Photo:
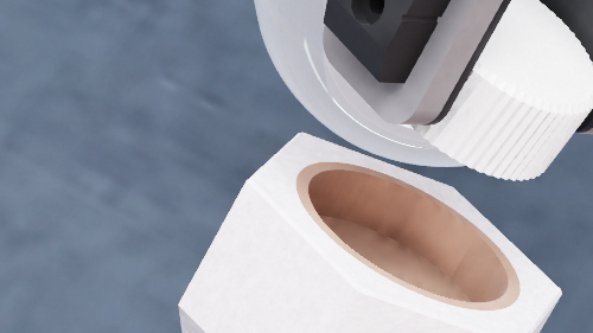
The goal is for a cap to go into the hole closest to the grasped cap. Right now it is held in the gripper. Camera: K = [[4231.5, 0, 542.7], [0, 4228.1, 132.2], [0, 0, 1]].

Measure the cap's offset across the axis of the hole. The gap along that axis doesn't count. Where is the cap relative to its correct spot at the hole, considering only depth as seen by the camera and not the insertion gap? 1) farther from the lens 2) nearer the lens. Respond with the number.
2
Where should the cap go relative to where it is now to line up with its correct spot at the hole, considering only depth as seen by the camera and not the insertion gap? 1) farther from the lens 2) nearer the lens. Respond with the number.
1
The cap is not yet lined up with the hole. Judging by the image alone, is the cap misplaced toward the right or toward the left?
Toward the left
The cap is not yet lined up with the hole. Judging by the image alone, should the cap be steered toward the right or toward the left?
Toward the right
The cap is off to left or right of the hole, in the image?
Left
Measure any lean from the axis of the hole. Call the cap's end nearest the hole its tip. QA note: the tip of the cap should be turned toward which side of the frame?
Right
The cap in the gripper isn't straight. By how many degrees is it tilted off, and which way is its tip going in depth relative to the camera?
7.0°, tip away from the camera
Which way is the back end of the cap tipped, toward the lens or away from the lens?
Toward the lens
